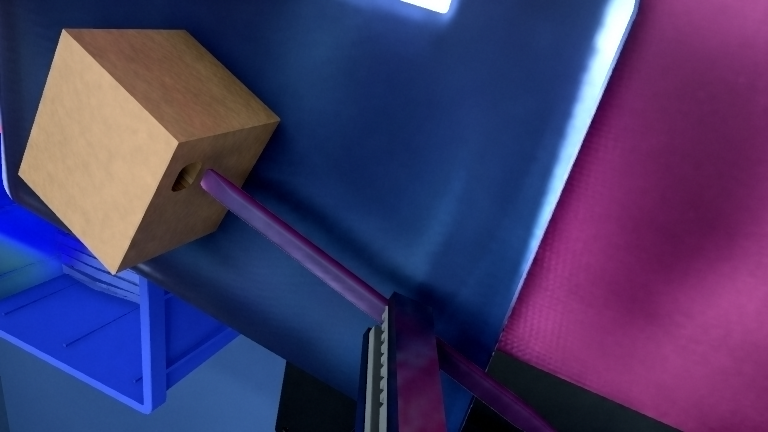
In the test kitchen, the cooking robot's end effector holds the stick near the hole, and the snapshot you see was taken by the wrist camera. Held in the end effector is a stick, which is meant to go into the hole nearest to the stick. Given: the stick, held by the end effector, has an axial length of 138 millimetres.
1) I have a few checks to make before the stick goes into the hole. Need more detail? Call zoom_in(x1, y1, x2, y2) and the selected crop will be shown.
zoom_in(110, 100, 270, 260)
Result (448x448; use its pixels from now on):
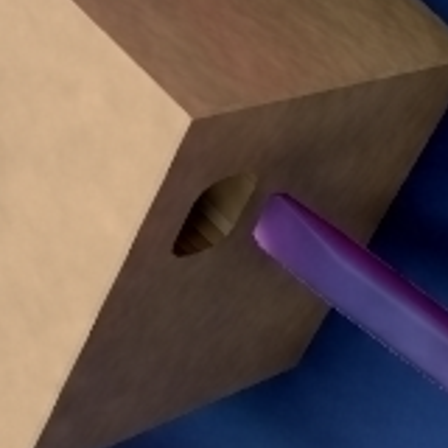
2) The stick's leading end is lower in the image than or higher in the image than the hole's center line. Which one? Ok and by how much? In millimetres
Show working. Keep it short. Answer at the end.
Leading end at (263, 213), hole at (214, 214)
Gap along the axis ≈ 4.7 mm
Pushed straight in, it lands at (234, 184)
Its miss has a component of 35.9 px toward the top of the picture
Scale that way ≈ 9.27 px/mm
Offset = 35.9 / 9.27 = 3.9 mm
Answer: 3.9 mm higher
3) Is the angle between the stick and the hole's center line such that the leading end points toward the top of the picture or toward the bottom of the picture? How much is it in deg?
7 deg down
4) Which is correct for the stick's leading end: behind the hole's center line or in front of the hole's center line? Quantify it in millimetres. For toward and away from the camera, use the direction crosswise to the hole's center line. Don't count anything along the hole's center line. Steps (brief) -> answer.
Leading end at (263, 213), hole at (214, 214)
Gap along the axis ≈ 4.7 mm
Pushed straight in, it lands at (234, 184)
Its miss has a component of 9.0 px toward the viewer
Scale that way ≈ 4.02 px/mm
Offset = 9.0 / 4.02 = 2.2 mm
Answer: 2.2 mm in front
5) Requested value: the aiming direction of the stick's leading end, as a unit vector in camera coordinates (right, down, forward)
[-0.80, -0.59, 0.10]
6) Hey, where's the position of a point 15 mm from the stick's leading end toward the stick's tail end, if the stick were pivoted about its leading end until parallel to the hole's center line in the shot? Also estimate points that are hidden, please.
(357, 305)
